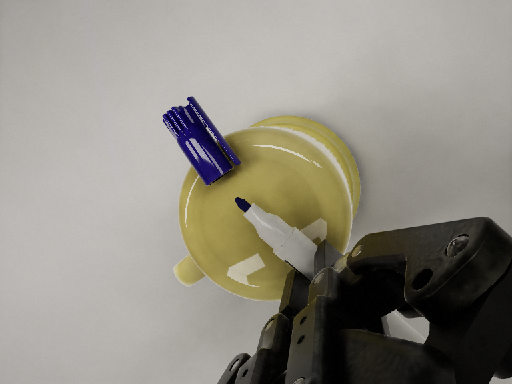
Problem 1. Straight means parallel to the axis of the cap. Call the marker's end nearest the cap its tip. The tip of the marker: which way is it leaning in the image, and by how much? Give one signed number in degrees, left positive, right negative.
15°
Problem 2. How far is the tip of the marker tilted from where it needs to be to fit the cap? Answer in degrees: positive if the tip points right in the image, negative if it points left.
-15°
